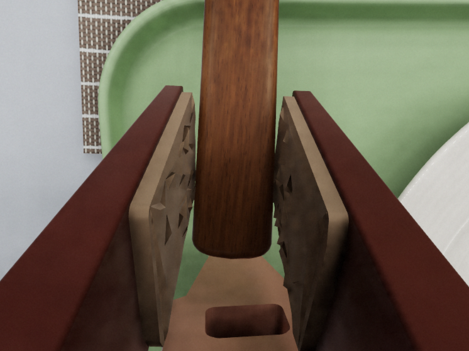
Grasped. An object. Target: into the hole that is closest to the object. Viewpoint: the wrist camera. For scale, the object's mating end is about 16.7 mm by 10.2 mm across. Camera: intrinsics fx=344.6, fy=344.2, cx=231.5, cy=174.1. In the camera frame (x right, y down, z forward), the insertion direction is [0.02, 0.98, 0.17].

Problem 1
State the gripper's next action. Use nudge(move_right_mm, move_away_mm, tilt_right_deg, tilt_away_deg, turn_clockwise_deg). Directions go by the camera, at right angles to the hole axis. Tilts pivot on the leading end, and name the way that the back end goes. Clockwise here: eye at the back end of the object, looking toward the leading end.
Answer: nudge(2.9, 0.1, -3, -5, -4)
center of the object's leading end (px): (231, 254)
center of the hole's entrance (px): (246, 319)
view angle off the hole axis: 57°
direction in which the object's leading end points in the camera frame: [-0.04, 1.00, 0.08]
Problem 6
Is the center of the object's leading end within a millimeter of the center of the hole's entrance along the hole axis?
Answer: no
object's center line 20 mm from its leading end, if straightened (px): (229, 163)
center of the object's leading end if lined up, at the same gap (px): (245, 254)
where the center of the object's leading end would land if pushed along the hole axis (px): (233, 320)
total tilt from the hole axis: 6°
